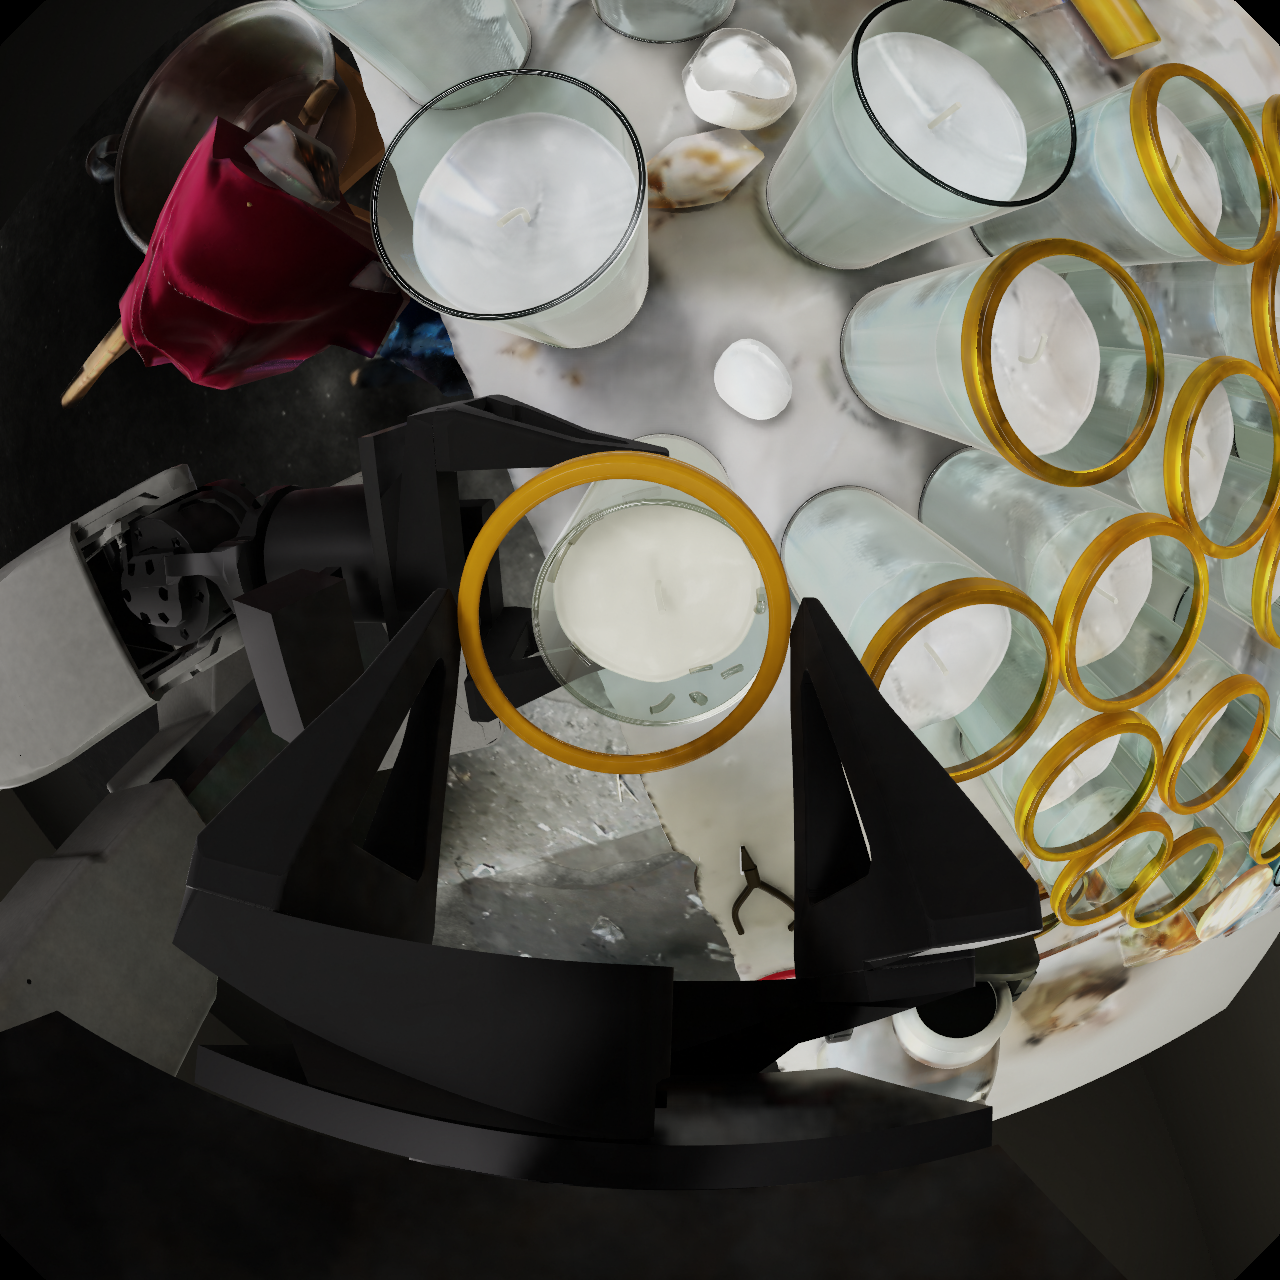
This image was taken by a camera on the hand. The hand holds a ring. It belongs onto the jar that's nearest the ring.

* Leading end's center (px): (623, 617)
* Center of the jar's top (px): (656, 623)
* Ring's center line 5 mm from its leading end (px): (622, 623)
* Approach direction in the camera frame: [0.05, -0.44, 0.90]
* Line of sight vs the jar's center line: 25°
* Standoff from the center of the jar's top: 23.9 mm
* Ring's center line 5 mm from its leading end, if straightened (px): (622, 626)
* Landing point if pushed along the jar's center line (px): (630, 580)

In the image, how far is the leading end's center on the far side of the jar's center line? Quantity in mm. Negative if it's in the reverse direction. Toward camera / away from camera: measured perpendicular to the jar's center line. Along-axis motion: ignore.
-11.6

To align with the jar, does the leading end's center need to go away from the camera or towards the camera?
Away

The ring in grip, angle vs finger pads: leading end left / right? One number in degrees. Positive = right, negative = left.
0

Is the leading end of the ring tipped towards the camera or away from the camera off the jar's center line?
Away

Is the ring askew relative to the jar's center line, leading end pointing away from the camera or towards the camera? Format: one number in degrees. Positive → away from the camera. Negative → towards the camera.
7
